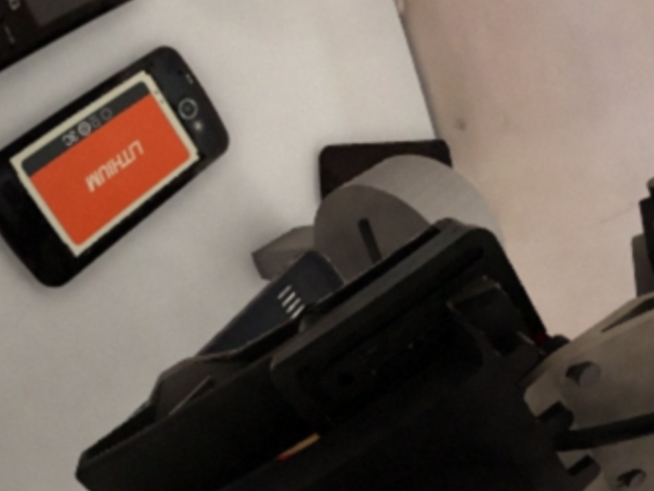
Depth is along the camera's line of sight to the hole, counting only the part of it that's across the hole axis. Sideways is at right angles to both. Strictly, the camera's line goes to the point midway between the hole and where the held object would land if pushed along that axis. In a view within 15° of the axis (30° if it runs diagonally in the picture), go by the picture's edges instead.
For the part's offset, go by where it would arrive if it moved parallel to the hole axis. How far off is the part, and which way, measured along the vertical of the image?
5 mm toward the top
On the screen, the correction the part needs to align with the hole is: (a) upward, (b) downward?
(b) downward
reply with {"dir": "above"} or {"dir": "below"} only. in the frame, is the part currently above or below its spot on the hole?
{"dir": "above"}
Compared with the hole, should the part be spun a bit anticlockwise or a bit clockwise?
clockwise
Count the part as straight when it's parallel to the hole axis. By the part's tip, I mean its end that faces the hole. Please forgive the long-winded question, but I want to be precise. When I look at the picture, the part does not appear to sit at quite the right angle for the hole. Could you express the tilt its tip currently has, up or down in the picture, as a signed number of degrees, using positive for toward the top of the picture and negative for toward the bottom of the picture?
+10°
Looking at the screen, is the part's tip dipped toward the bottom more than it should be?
No
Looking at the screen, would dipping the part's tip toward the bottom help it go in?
Yes
